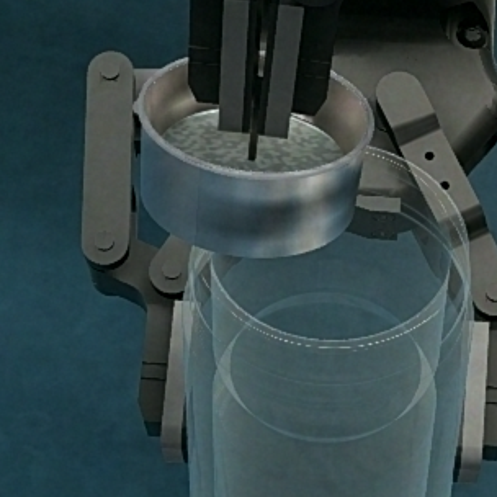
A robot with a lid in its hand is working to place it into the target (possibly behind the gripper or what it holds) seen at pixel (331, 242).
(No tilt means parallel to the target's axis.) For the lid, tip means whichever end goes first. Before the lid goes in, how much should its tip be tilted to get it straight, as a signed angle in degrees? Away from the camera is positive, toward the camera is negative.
+15°
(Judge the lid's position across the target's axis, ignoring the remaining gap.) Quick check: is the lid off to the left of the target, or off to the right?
It's off to the left.
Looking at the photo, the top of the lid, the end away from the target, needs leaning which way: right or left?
left
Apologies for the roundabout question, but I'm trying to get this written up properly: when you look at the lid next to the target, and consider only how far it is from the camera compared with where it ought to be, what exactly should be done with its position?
Move it closer to the camera
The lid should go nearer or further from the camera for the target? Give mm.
Nearer, 6 mm.
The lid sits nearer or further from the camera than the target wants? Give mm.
Further, 6 mm.
